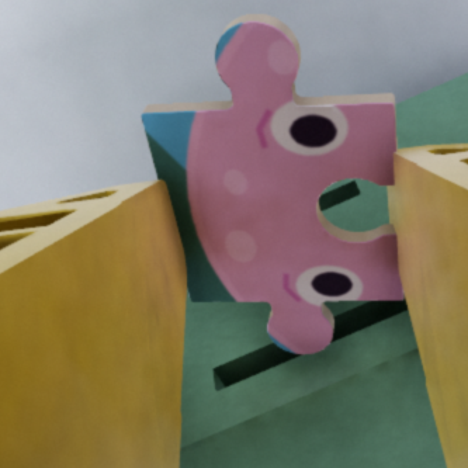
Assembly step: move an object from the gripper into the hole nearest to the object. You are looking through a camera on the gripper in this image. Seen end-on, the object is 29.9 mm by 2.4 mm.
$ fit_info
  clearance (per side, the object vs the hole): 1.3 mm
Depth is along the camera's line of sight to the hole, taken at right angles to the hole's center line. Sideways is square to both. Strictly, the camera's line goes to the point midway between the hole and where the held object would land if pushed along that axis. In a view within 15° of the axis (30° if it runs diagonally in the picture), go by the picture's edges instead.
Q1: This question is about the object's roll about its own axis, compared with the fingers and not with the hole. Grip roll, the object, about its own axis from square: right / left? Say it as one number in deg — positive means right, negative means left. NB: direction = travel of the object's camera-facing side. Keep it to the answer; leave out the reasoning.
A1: -10
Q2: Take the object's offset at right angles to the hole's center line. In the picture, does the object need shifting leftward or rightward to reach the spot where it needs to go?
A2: It needs shifting rightward.
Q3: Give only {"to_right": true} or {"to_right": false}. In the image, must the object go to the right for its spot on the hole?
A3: {"to_right": true}
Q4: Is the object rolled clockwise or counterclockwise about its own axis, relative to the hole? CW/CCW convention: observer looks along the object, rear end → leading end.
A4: Clockwise
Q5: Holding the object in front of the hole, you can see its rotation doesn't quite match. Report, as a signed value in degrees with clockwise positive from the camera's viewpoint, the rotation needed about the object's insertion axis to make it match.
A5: -17 degrees
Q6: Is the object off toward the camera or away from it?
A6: toward
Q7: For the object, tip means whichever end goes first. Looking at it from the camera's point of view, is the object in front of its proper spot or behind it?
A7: front
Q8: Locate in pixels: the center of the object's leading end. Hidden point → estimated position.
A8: (304, 349)
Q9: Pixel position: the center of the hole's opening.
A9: (310, 338)
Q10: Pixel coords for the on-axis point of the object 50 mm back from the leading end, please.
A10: (252, 24)
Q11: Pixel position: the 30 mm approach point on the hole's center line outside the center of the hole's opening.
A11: (228, 189)
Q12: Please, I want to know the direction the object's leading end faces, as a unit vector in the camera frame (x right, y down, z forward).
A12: [0.10, 0.79, 0.60]
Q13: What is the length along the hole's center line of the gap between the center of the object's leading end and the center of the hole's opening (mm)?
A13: 2.5 mm
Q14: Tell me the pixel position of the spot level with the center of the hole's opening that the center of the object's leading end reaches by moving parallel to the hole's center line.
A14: (310, 360)
